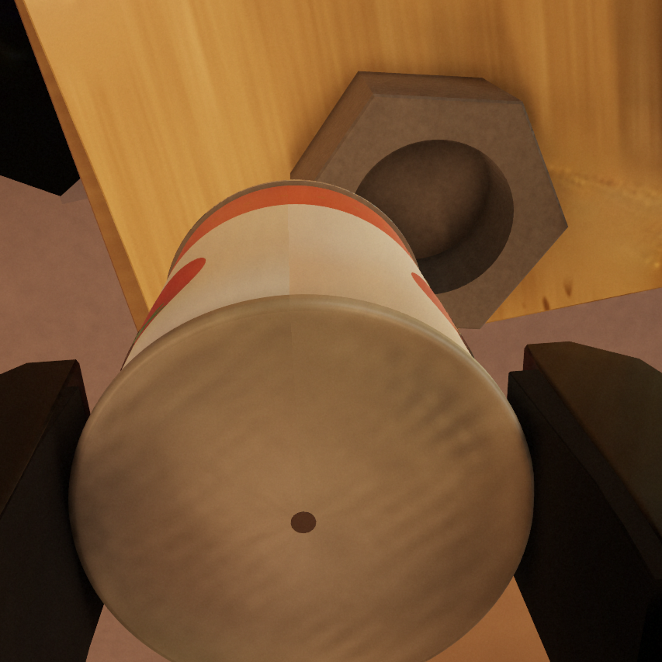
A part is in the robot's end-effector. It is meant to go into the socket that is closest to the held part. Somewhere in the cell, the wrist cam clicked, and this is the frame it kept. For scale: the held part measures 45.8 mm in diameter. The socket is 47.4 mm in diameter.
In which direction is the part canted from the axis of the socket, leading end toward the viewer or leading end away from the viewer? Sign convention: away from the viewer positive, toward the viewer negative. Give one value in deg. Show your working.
If it were straight, the part would be seen about 27° from end-on
It's seen about 21° from end-on
Its tail end leans 27 - 21 = 6° toward the viewer, so its leading end points away from the viewer
=> 6
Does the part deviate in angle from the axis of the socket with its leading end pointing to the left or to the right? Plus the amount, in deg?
Left, 2 degrees
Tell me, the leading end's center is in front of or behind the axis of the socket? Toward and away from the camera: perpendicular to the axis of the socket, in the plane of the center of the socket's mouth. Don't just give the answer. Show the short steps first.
Leading end at (294,305), socket at (430,221)
Gap along the axis ≈ 74.8 mm
Pushed straight in, it lands at (291,182)
Its miss has a component of 80.2 px toward the viewer
Scale that way ≈ 3.33 px/mm
Offset = 80.2 / 3.33 = 24.1 mm
=> In front
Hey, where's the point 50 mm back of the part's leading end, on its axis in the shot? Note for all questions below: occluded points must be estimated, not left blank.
(301,470)
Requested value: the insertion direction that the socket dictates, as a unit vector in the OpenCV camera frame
[-0.02, -0.41, 0.91]
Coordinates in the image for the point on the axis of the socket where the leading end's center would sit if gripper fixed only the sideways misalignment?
(508,359)
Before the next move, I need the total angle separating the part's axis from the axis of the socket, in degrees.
6 degrees
